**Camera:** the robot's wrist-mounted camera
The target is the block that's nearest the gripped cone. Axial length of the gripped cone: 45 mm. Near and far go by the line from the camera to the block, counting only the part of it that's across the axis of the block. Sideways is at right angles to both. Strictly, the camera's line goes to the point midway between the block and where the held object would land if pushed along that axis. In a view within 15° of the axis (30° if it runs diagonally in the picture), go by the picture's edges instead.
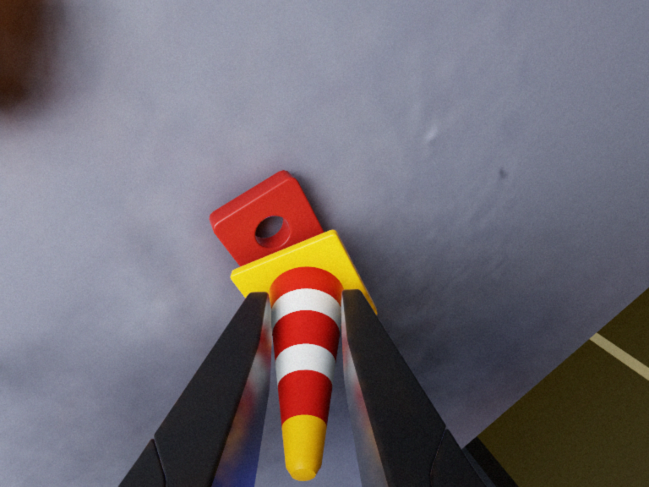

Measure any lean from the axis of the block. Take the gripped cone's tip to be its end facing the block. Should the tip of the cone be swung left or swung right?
It should be swung left.

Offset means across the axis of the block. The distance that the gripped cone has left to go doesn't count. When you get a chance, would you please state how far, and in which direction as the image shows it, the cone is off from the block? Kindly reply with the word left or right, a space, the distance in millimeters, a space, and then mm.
left 1 mm

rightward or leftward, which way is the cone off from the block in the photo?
leftward

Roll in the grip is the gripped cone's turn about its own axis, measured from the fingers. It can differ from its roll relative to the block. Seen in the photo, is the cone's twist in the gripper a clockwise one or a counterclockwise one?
It's a counterclockwise twist.
